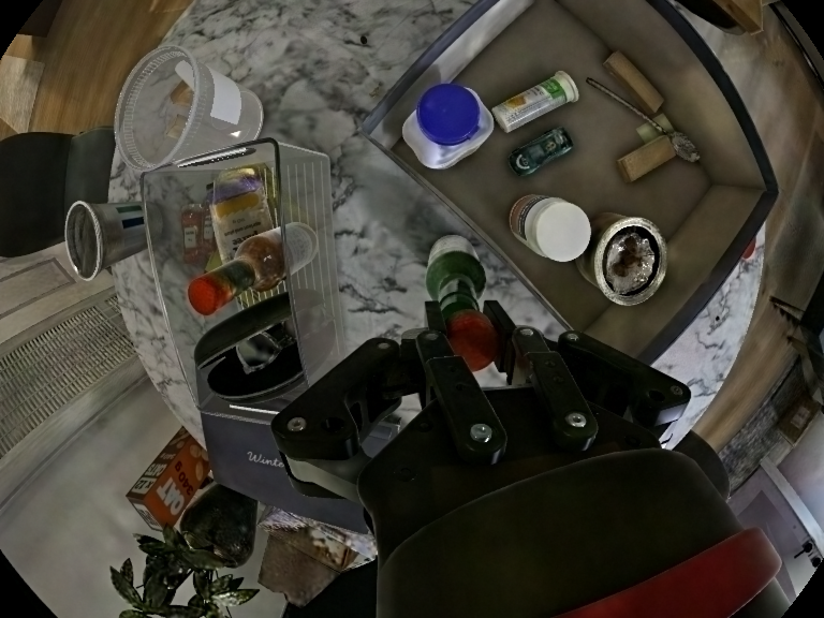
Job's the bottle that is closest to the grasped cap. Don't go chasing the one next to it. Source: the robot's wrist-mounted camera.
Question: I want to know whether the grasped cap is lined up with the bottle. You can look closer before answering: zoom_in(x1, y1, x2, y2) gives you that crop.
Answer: zoom_in(410, 280, 530, 400)
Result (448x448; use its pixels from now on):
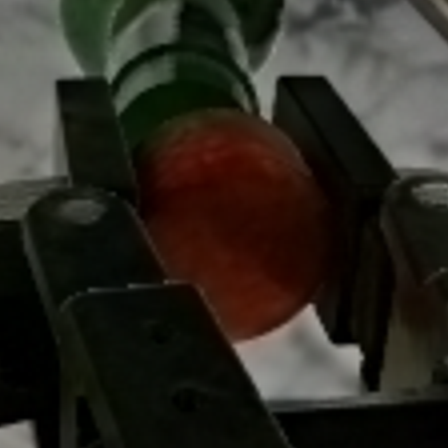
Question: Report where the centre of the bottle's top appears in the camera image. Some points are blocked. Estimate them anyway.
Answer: (183, 151)
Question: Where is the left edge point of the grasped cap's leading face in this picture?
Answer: (110, 216)
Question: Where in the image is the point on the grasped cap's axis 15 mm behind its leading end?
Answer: (234, 257)
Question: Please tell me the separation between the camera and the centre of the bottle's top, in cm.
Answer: 18.7 cm
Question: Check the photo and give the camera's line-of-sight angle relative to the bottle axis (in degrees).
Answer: 22.8 degrees
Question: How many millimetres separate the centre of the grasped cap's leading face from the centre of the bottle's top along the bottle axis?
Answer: 27.5 mm
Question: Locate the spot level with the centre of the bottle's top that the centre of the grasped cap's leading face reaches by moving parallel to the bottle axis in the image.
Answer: (199, 121)
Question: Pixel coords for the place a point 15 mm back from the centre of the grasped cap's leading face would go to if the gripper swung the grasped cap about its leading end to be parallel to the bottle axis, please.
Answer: (216, 253)
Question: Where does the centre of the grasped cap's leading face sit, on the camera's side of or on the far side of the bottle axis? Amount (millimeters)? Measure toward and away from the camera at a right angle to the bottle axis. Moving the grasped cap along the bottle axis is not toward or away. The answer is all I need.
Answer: Camera's side, 4.4 mm
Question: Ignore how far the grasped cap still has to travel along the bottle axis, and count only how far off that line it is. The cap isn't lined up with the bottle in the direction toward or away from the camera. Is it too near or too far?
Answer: Too near
